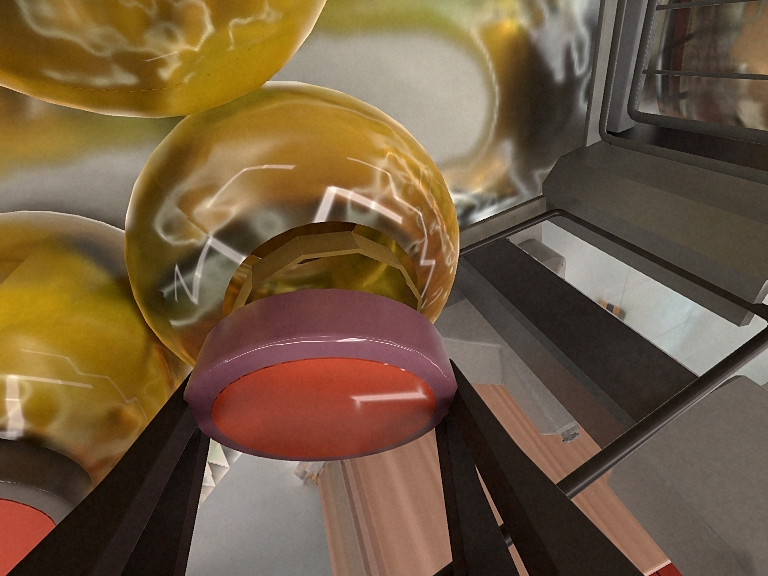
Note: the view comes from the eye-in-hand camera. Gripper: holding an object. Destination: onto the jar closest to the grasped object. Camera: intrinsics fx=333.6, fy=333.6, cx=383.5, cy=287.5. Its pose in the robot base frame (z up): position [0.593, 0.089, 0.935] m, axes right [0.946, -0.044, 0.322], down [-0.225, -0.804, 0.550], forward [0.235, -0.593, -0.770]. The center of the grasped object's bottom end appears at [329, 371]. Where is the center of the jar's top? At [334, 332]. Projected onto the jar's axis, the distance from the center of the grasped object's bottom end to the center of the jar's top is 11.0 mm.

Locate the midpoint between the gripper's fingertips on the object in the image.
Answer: [329, 371]

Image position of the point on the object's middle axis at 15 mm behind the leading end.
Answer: [329, 418]

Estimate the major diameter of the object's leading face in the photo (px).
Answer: 244 px

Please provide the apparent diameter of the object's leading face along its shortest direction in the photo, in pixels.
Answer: 133 px

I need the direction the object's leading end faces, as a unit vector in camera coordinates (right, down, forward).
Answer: [-0.10, -0.70, 0.70]

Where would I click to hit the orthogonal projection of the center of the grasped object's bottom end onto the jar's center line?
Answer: [342, 356]

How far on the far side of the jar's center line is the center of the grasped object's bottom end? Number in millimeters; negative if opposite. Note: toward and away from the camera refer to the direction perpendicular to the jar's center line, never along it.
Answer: 4.5

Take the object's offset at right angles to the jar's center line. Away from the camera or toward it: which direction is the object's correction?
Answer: Toward the camera.

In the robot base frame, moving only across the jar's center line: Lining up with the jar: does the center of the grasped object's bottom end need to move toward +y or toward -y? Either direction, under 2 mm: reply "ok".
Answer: +y

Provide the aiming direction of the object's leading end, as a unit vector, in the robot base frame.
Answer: [0.23, 0.15, -0.96]

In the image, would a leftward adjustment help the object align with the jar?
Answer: No

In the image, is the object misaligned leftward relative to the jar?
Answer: Yes

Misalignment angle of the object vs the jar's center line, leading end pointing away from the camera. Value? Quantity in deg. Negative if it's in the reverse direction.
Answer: -8

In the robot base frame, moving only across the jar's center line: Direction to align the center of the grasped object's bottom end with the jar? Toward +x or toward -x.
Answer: +x

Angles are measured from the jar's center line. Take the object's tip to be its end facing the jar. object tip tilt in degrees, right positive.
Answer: 14

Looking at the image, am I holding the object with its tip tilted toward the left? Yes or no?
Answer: No

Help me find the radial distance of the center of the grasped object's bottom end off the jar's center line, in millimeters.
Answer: 6.6 mm

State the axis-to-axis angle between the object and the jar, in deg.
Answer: 16°
